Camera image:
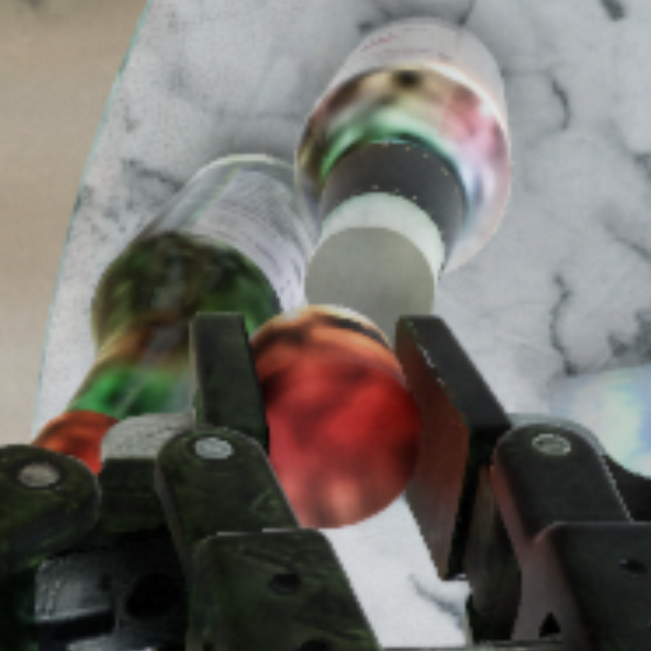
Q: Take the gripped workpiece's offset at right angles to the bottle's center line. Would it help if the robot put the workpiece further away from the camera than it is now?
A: No

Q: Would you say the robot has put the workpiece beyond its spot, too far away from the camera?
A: Yes

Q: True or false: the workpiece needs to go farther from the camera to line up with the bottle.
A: False

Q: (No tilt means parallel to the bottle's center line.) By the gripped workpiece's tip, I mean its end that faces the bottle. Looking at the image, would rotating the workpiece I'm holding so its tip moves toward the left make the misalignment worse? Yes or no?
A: Yes

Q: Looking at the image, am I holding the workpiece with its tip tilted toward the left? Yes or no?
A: Yes

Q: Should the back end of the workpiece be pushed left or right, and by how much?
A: Left, 16.6°

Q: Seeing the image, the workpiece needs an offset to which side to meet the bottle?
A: The right

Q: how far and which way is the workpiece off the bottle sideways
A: 3.6 mm left
